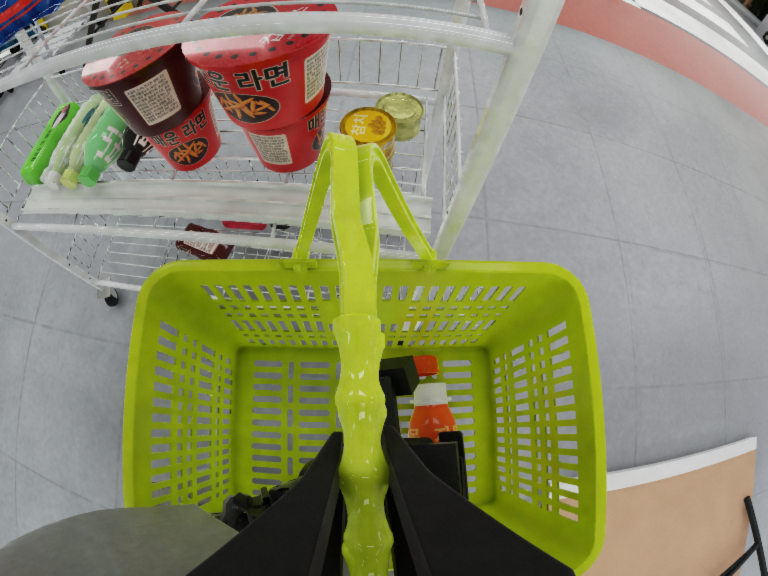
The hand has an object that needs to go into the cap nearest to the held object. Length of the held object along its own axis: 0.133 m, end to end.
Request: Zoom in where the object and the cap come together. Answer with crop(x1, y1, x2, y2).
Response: crop(370, 350, 490, 470)
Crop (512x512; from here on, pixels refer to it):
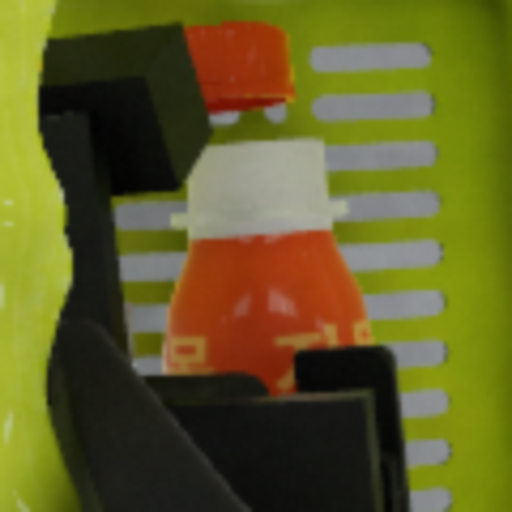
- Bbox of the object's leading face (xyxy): [185, 139, 322, 153]
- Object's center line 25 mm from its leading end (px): [261, 247]
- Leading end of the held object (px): [254, 146]
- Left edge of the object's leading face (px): [184, 152]
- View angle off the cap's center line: 84°
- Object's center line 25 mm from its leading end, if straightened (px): [262, 247]
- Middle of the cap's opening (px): [216, 106]
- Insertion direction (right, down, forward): [-0.07, -0.94, 0.34]
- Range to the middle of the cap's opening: 39.1 cm
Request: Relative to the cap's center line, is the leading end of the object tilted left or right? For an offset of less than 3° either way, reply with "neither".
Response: neither
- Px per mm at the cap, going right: 4.1
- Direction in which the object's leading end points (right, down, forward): [-0.05, -0.94, 0.33]
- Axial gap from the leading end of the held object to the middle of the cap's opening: 1.09 cm
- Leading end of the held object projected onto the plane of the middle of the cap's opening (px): [250, 103]
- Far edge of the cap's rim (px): [218, 113]
